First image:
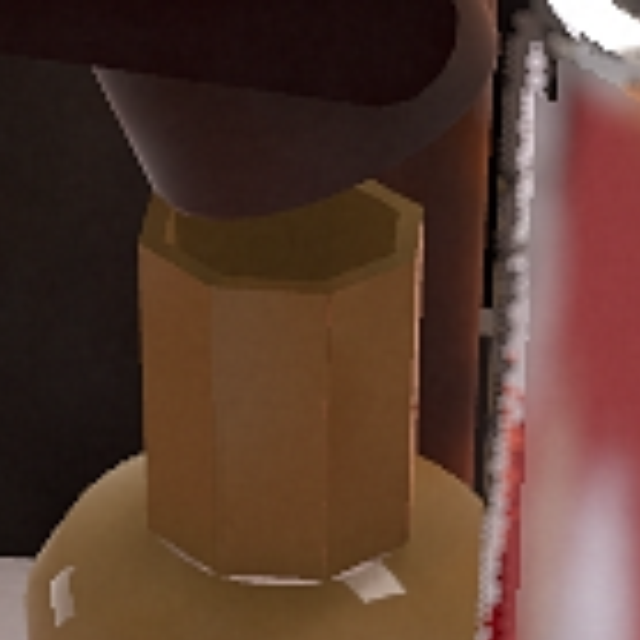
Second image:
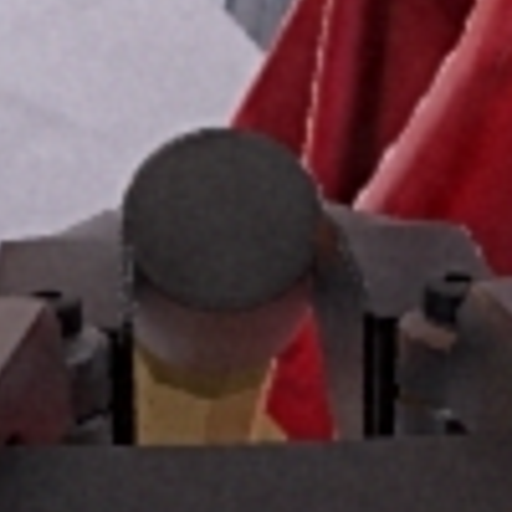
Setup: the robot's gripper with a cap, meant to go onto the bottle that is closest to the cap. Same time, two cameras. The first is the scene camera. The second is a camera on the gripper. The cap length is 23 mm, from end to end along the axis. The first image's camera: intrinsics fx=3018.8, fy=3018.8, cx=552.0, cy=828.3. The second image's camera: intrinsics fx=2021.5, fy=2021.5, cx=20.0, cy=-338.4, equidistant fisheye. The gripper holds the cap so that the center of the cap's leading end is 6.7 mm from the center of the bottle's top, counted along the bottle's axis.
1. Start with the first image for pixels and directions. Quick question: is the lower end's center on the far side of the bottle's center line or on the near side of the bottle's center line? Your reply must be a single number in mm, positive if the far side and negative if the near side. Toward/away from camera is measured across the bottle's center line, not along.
+0.3
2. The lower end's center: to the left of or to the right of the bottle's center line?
Right
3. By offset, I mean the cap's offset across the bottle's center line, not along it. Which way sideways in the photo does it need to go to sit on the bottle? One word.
left
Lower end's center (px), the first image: [330, 119]
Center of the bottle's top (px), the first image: [281, 224]
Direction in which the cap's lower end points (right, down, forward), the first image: [0.35, 0.72, 0.60]
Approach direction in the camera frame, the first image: [-0.06, 0.78, 0.62]
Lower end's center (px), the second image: [216, 289]
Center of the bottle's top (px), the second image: [204, 344]
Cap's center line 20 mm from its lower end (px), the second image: [222, 225]
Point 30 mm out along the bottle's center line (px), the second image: [242, 161]
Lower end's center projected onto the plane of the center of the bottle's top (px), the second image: [208, 327]
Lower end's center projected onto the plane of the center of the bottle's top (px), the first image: [328, 223]
